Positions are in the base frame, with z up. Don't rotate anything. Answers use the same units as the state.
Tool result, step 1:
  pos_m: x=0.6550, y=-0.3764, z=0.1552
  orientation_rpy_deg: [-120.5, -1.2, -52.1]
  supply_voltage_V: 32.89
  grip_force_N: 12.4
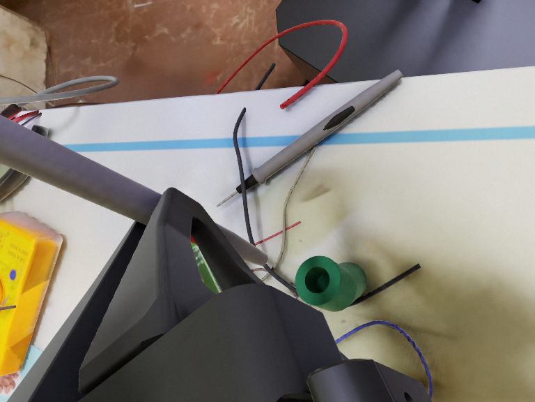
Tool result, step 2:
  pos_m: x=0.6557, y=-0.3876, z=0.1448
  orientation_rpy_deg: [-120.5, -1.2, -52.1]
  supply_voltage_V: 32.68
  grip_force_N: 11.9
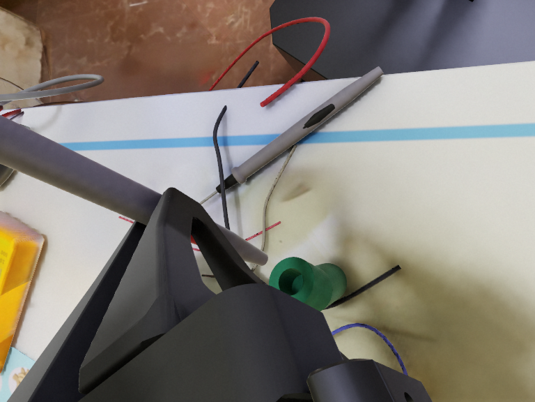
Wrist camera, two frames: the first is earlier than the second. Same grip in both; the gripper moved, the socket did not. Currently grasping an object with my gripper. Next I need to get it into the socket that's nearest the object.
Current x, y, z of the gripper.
x=0.6557, y=-0.3876, z=0.1448
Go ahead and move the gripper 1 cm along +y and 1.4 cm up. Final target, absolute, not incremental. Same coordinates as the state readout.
x=0.6557, y=-0.3776, z=0.1588
